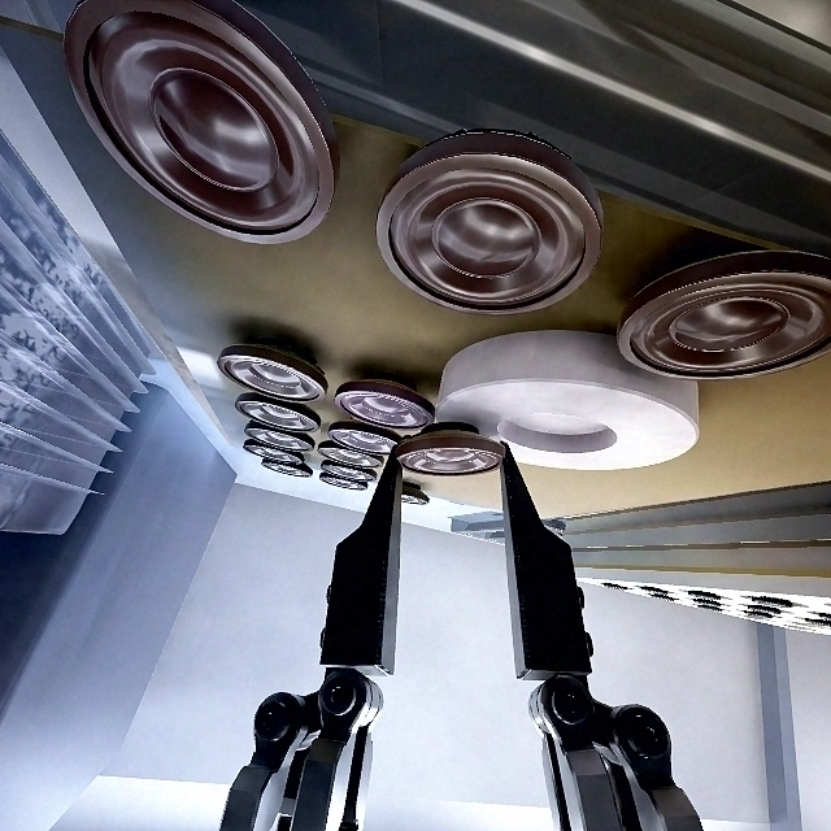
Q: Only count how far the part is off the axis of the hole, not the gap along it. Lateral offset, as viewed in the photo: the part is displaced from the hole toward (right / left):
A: Left
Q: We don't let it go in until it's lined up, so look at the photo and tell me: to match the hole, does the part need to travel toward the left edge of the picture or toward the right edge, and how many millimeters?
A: Toward the right edge, 30 mm
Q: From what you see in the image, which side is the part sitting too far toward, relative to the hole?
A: The left
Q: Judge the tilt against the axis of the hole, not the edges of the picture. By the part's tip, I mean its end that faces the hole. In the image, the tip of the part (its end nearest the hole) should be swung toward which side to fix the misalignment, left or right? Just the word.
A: right
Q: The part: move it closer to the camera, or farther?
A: Closer
